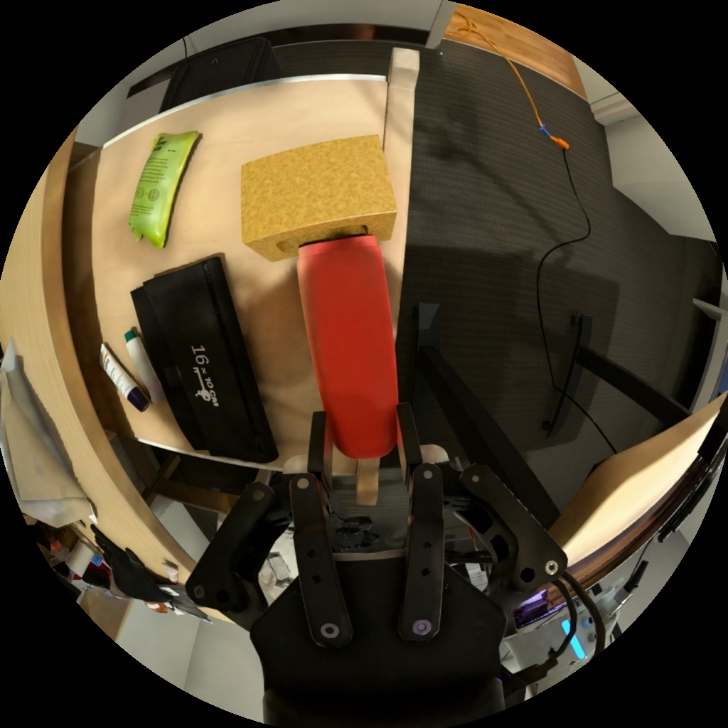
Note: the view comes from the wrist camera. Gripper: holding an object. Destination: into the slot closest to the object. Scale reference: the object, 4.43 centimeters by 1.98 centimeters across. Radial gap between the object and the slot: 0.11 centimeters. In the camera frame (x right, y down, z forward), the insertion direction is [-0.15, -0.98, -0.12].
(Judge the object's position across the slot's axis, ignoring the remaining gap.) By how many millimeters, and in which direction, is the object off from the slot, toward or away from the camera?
7.6 mm away from the camera
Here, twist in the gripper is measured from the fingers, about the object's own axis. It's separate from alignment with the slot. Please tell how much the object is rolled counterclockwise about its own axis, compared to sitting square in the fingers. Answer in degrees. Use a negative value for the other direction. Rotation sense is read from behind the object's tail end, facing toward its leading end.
1
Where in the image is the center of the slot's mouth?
[322, 239]
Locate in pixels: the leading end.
[337, 245]
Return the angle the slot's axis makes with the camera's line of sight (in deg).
68
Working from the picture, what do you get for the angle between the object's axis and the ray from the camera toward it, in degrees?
70
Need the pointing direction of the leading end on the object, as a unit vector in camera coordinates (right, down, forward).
[-0.15, -0.98, -0.11]
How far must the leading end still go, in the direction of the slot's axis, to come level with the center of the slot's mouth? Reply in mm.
2.1 mm
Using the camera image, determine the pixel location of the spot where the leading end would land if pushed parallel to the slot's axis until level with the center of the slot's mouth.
[336, 242]
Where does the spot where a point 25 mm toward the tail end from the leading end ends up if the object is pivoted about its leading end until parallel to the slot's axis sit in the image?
[344, 290]
